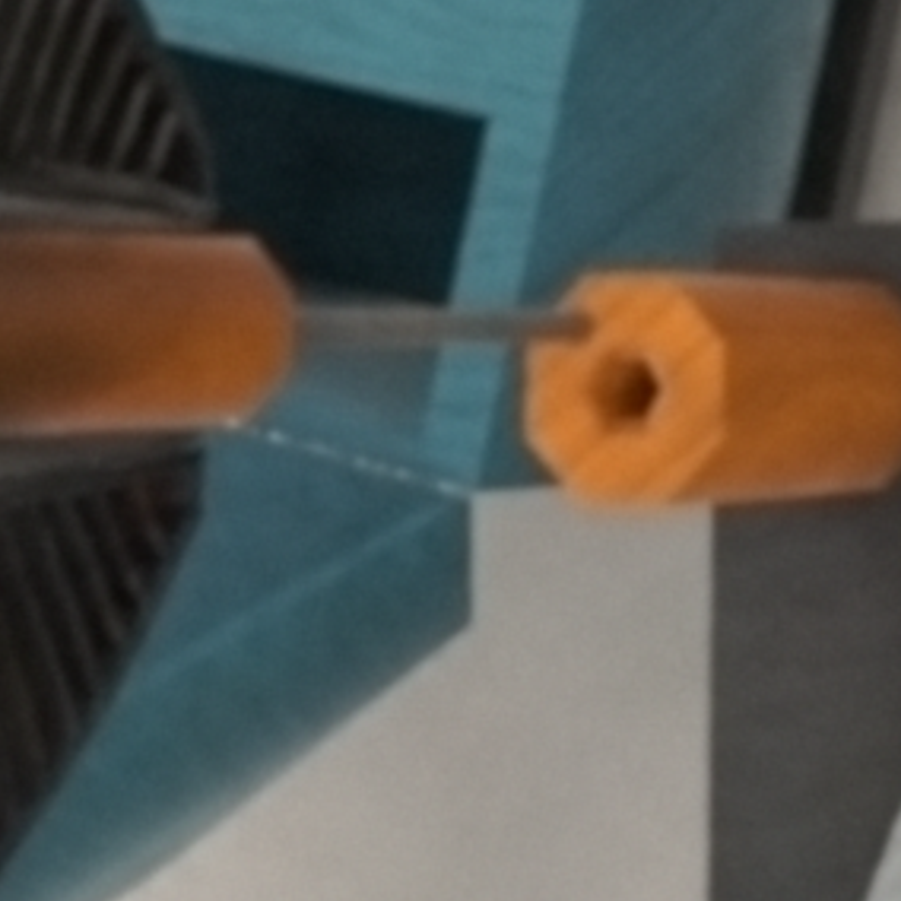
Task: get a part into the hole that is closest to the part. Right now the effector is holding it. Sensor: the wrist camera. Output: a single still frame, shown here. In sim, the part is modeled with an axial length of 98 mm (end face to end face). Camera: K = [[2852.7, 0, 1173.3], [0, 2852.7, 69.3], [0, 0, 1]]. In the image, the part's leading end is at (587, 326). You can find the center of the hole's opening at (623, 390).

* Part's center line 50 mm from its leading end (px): (210, 329)
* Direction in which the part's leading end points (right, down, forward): [0.40, 0.08, 0.92]
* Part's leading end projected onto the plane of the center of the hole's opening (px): (625, 327)
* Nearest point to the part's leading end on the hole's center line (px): (585, 390)

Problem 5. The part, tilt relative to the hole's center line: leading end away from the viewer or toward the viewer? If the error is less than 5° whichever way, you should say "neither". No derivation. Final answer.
neither

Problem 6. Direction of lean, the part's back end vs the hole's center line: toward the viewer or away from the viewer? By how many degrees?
Away, 1°

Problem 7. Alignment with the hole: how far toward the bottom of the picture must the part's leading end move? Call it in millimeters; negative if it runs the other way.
6

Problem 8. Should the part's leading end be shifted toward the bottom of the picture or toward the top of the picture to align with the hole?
Down

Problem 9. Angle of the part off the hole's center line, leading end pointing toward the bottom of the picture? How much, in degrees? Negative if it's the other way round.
-1

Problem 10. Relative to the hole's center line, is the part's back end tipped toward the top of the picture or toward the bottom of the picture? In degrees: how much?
Down, 1°
